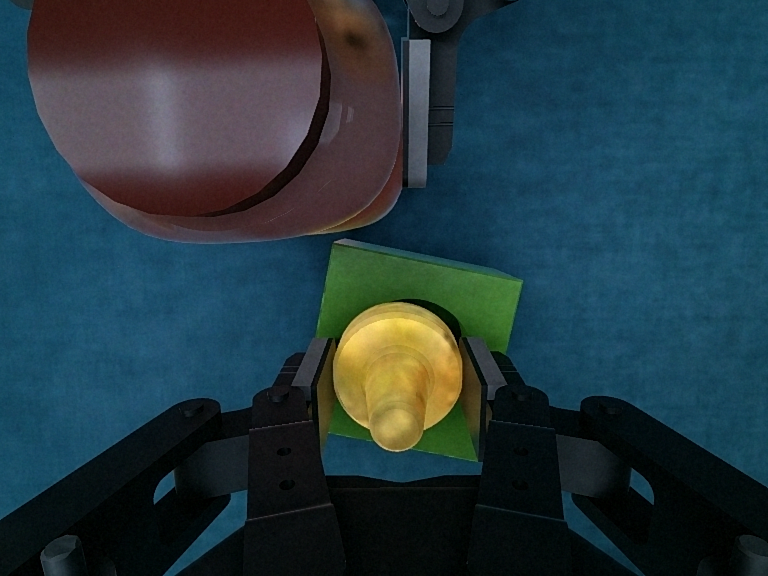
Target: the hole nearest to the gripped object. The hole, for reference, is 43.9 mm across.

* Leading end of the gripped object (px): (397,360)
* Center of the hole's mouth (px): (410,361)
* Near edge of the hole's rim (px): (403,299)
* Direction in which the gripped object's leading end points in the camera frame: [0.03, -0.19, 0.98]
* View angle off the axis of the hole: 16.7°
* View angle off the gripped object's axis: 19.9°
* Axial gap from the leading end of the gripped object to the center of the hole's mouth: 1.5 mm
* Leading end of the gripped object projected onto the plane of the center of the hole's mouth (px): (397,359)
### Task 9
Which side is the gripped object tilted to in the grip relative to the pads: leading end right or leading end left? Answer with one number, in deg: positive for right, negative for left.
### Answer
0.6
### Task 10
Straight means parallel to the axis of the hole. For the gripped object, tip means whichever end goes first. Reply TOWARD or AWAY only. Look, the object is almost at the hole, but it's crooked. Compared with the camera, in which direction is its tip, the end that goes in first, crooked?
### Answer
TOWARD
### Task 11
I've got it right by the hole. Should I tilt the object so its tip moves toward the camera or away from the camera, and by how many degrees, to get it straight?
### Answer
Tip away from the camera, 3.4°
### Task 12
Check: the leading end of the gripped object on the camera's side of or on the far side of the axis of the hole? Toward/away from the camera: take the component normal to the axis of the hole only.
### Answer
Camera's side
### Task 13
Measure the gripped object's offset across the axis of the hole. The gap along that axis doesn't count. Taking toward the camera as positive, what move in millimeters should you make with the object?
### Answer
-1.2 mm
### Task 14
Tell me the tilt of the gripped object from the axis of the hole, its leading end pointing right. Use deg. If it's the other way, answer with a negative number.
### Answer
1.4
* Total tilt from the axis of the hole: 3.7°
